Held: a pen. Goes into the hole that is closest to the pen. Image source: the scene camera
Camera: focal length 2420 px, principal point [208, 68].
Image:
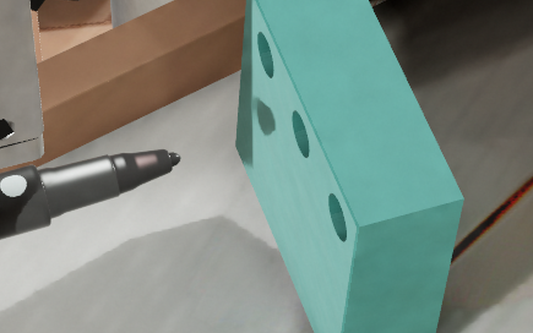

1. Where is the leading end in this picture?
[180, 157]

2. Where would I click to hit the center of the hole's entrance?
[300, 134]

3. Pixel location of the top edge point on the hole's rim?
[294, 110]

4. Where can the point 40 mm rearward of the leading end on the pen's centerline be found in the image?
[25, 199]

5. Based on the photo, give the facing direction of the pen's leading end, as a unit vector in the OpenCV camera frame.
[0.95, -0.25, 0.19]

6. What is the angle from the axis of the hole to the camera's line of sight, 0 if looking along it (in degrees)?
76°

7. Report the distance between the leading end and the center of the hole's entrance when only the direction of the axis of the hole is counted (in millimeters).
30.7 mm

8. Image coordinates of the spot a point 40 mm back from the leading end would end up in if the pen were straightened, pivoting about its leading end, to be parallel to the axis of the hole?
[25, 197]

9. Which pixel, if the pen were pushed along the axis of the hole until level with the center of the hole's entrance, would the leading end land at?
[296, 126]
